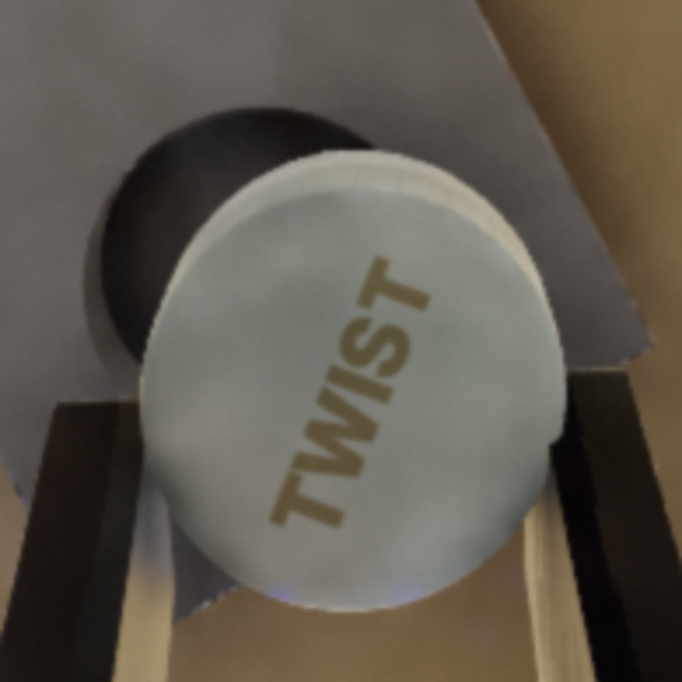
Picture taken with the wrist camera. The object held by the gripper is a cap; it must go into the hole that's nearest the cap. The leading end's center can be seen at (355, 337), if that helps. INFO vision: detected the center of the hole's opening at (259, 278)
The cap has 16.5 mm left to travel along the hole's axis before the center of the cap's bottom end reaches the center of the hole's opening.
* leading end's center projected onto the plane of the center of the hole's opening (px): (347, 298)
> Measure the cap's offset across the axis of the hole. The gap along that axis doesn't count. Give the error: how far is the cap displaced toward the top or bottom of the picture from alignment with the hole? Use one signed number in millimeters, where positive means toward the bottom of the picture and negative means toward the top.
+2.0 mm
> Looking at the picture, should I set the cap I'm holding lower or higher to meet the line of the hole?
higher
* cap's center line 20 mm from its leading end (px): (350, 396)
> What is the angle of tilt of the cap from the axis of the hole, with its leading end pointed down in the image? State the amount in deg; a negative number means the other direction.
1
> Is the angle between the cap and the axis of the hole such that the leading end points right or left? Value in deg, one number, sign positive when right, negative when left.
3
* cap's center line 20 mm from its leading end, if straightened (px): (367, 403)
